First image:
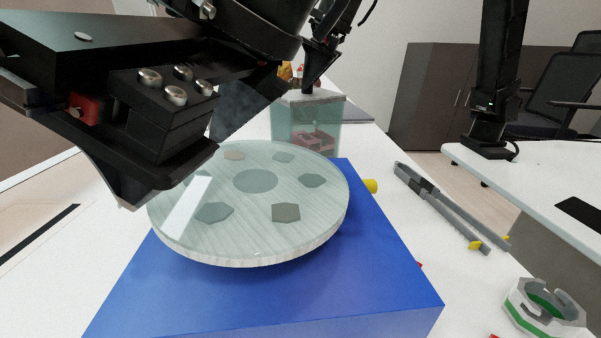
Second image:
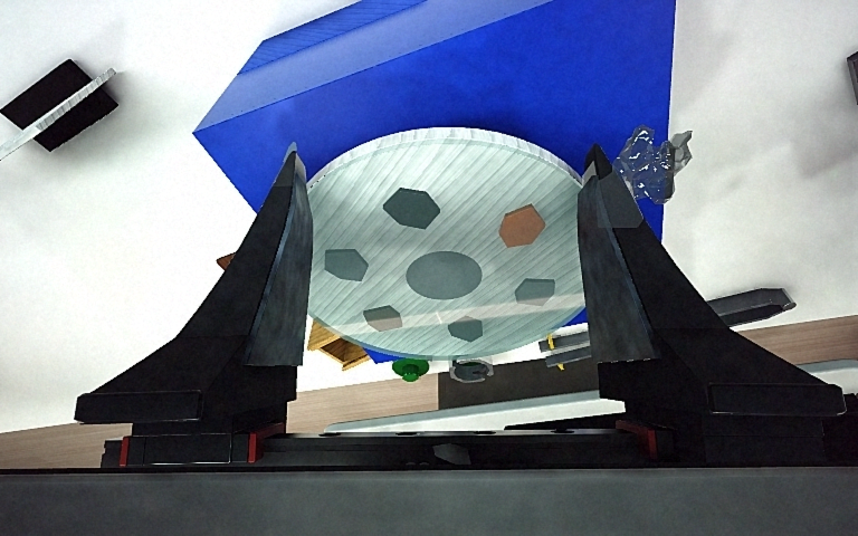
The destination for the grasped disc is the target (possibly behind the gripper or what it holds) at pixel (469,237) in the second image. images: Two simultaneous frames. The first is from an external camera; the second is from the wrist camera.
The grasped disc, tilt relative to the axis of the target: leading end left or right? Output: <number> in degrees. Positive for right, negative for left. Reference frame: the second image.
1
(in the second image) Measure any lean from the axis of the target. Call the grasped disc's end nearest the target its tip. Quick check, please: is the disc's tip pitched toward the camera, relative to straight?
Yes
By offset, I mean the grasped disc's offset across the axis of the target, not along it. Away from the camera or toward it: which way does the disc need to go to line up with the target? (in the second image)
away
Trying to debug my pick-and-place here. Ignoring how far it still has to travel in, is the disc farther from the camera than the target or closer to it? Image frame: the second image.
Closer
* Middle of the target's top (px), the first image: (274, 207)
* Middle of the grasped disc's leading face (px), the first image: (255, 187)
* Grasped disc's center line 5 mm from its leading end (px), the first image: (255, 181)
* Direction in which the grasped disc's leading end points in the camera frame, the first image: [-0.08, 0.86, 0.50]
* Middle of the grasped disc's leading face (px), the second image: (443, 265)
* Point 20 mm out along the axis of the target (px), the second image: (472, 269)
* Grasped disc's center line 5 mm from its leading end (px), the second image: (443, 274)
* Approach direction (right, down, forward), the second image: [-0.01, -0.71, 0.70]
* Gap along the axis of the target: 26 mm
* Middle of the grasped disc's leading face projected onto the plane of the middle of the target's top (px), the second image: (441, 224)
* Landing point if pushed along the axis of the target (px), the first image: (258, 216)
